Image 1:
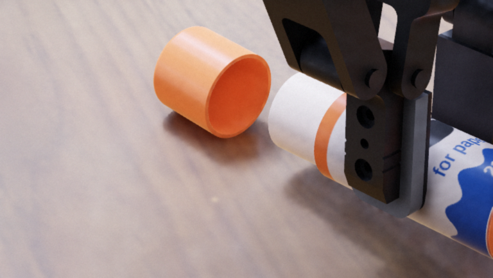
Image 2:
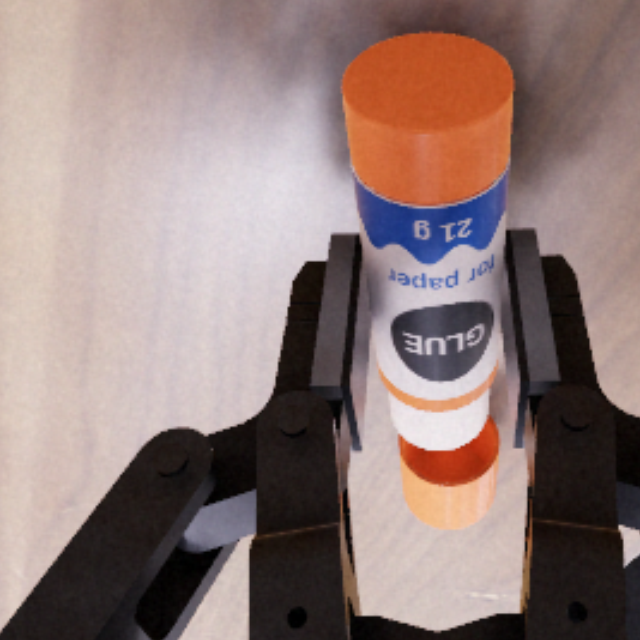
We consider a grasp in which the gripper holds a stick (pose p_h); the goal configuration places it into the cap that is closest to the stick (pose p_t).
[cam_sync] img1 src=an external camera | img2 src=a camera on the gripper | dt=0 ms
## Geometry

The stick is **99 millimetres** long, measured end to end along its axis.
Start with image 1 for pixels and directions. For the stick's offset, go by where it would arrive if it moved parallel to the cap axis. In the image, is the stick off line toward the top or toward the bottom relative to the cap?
Toward the top
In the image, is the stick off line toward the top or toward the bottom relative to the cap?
Toward the top
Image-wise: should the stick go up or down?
Down
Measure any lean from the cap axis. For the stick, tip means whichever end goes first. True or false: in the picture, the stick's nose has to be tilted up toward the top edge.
True
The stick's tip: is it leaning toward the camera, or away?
away
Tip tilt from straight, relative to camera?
2° away from the camera.
